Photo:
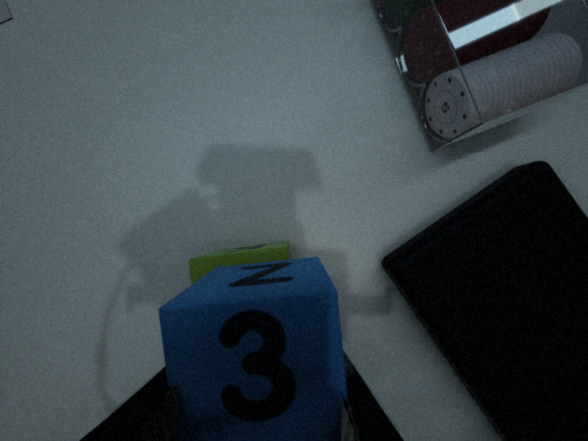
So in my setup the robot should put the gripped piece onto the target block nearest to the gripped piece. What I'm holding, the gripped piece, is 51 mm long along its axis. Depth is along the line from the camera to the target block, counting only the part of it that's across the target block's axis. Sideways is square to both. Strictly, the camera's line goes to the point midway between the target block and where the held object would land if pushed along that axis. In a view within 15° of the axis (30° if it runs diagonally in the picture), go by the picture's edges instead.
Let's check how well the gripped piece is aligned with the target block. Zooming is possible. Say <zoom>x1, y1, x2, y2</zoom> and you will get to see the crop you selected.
<zoom>120, 161, 400, 441</zoom>
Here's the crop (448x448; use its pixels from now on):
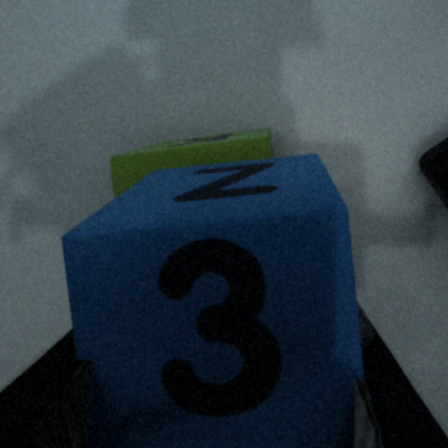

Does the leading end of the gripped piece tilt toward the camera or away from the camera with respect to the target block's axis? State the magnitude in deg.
3° toward

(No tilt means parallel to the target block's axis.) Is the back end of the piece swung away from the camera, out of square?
Yes
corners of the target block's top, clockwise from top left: (107, 156), (267, 135), (288, 292), (127, 314)
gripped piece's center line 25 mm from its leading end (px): (235, 286)

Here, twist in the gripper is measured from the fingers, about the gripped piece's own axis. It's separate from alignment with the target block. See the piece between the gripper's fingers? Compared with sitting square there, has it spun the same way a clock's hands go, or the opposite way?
It has spun the opposite way to a clock's hands, by 9°.

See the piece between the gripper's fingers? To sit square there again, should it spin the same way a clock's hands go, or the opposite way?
It should spin the same way as a clock's hands, by 9°.
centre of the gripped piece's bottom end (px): (244, 243)

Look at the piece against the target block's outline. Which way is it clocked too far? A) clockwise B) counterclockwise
A

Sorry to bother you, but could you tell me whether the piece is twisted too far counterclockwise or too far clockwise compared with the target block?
Clockwise

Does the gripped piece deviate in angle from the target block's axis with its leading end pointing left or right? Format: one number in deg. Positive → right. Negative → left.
-2

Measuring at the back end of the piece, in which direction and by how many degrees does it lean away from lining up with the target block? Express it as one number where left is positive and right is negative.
-2°
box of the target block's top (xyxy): [107, 135, 288, 314]
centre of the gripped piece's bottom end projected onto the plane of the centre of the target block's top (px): (246, 236)

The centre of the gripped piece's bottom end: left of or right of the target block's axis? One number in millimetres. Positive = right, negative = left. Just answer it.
16

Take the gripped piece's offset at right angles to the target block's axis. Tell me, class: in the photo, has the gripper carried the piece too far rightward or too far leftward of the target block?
It has carried it too far rightward.
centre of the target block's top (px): (197, 224)
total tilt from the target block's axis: 3°
